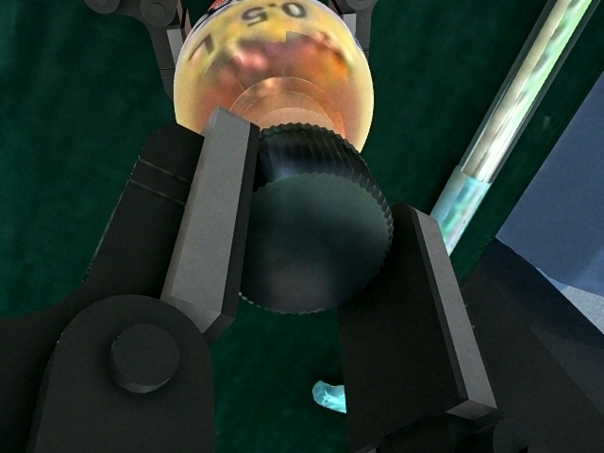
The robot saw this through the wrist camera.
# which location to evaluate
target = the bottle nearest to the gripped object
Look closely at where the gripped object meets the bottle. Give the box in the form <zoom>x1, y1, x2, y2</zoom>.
<zoom>100, 20, 390, 310</zoom>
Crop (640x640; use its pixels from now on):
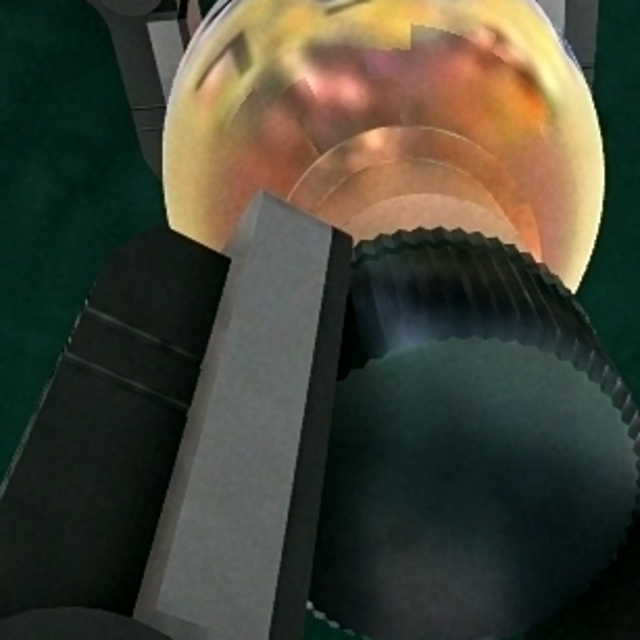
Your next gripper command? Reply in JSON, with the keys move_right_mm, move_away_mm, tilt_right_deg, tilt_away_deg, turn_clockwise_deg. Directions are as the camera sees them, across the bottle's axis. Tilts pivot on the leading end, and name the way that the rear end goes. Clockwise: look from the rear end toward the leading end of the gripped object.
{"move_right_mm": 1.8, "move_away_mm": 0.1, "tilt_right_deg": 0, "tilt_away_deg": -3, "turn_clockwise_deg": 0}
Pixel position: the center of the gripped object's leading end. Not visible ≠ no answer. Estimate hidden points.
x=426, y=396
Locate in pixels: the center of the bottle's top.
x=424, y=317
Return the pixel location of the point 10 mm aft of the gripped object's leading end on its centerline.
x=443, y=457
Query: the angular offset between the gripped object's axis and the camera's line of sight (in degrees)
28.8
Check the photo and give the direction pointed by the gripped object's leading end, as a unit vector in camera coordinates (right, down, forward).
[-0.14, -0.51, 0.85]
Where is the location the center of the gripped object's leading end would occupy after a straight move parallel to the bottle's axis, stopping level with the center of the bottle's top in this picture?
x=407, y=322
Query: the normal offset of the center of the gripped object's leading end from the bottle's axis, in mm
1.8
